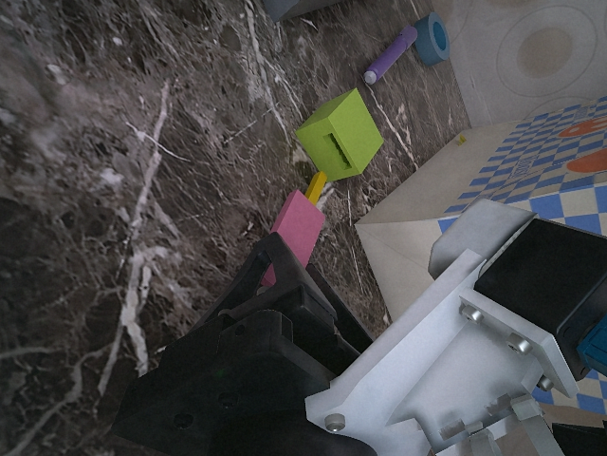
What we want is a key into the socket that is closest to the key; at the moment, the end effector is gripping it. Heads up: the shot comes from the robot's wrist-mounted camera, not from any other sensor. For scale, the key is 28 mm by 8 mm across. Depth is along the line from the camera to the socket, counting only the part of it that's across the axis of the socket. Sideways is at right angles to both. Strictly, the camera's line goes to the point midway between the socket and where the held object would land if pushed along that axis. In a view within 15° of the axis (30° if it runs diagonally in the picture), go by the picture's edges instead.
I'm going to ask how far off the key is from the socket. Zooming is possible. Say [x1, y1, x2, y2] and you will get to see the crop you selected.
[220, 100, 380, 260]
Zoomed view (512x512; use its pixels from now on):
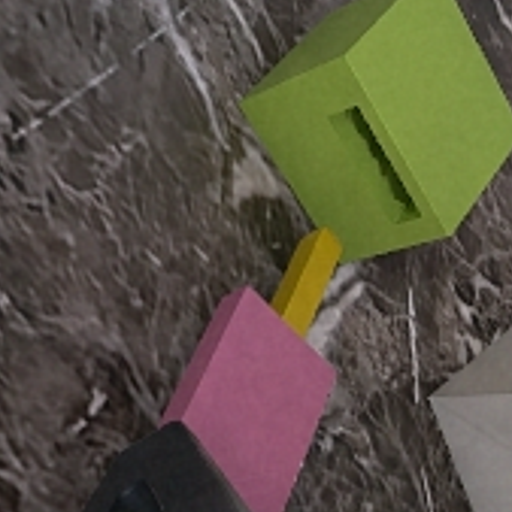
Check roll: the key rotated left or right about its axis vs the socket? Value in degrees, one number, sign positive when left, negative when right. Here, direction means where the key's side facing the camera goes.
6
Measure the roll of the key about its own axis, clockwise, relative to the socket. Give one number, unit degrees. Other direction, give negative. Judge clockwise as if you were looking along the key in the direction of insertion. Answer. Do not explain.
-6
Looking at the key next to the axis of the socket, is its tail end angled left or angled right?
right
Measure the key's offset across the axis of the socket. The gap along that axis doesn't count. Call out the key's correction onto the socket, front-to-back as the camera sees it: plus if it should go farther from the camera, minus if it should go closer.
-13.5 mm
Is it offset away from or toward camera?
Away
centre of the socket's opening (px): [375, 167]
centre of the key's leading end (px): [325, 235]
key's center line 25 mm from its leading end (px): [290, 314]
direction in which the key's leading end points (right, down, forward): [0.32, -0.75, 0.57]
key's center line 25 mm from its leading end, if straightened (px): [269, 304]
